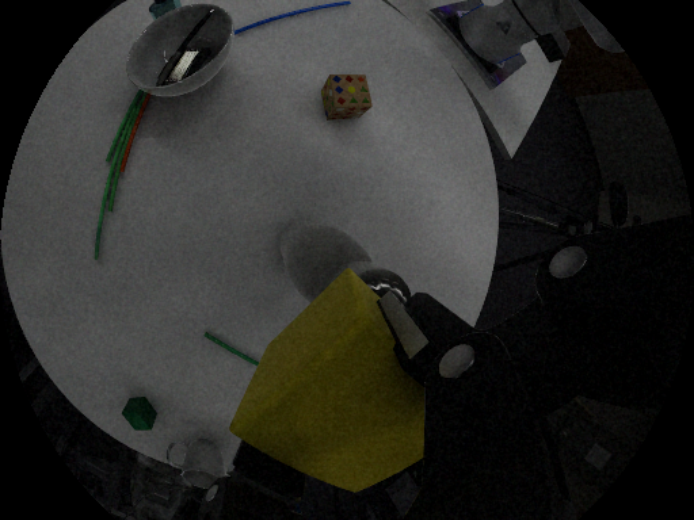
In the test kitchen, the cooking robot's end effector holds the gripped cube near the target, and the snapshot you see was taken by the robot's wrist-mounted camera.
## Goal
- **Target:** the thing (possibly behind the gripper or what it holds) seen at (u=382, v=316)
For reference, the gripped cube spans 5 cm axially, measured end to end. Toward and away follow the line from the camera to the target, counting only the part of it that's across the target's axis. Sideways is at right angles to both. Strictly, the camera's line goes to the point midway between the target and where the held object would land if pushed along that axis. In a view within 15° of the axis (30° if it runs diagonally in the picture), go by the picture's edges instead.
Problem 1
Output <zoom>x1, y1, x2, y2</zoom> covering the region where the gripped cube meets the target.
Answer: <zoom>140, 160, 440, 460</zoom>
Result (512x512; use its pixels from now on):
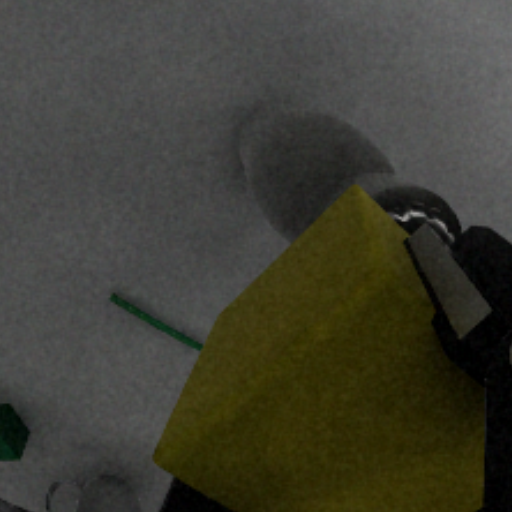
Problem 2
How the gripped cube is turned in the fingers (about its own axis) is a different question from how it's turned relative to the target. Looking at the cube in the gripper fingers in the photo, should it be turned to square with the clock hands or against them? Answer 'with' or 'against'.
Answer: with
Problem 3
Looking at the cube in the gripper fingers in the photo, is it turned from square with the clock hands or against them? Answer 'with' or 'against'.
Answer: against
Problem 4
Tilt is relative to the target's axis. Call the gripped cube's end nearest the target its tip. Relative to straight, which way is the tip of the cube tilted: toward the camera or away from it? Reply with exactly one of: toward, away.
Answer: away
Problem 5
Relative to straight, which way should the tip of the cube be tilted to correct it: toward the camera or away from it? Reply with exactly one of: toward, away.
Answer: toward
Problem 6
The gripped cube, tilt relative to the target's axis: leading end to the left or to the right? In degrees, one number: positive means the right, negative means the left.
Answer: 10
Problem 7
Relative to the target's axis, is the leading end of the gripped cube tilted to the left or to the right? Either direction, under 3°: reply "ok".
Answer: Right
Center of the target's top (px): (412, 267)
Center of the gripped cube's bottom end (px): (353, 317)
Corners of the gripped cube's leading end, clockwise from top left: (216, 315), (354, 180), (485, 308), (352, 417)
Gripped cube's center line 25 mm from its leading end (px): (361, 378)
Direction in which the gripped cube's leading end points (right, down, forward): [-0.06, -0.16, 0.99]
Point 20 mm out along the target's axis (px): (449, 299)
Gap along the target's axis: 10.1 mm
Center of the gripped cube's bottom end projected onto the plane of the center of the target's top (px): (341, 298)
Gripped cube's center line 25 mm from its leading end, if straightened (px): (393, 378)
